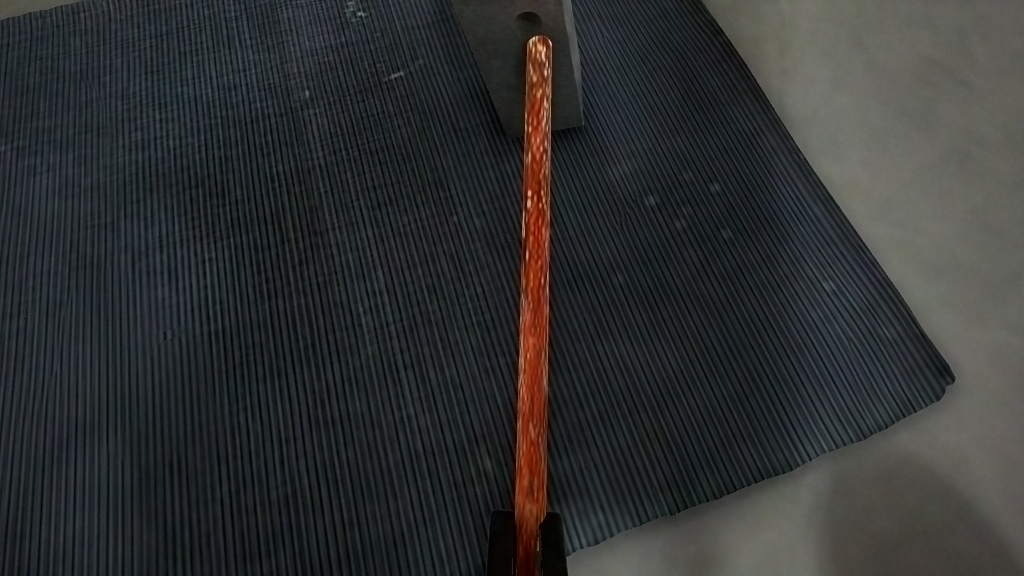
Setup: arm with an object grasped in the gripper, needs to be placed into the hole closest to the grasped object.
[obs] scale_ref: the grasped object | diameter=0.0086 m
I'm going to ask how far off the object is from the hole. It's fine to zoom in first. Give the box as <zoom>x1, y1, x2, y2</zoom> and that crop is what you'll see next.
<zoom>460, 0, 610, 150</zoom>
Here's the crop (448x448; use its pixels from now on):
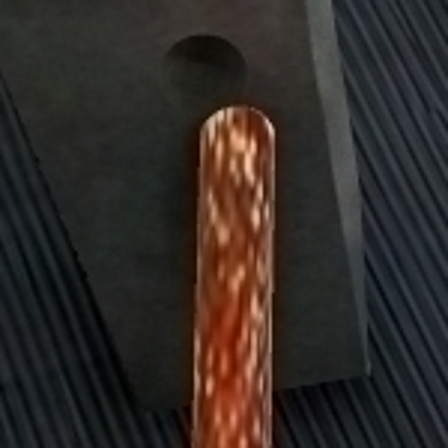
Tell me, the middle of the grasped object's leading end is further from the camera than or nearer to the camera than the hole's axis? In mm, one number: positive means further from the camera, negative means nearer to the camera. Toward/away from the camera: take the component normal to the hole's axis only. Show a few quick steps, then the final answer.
Leading end at (237, 132), hole at (202, 76)
Gap along the axis ≈ 7.0 mm
Pushed straight in, it lands at (236, 88)
Its miss has a component of 13.9 px further from the camera
Scale that way ≈ 7.61 px/mm
Offset = 13.9 / 7.61 = 1.8 mm
=> 1.8
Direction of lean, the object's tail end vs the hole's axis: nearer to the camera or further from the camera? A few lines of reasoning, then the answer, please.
If it were straight, the object would be seen about 41° from end-on
It's seen about 49° from end-on
Its tail end leans 49 - 41 = 8° further from the camera, so its leading end points nearer to the camera
=> further
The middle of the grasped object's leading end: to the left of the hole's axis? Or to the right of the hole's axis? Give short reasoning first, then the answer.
Leading end at (237, 132), hole at (202, 76)
Gap along the axis ≈ 7.0 mm
Pushed straight in, it lands at (236, 88)
Its miss has a component of 34.1 px to the right
Scale that way ≈ 8.45 px/mm
Offset = 34.1 / 8.45 = 4.0 mm
=> right
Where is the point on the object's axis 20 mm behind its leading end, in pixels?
(234, 283)
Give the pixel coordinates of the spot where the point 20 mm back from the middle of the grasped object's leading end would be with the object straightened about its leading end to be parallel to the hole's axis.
(238, 266)
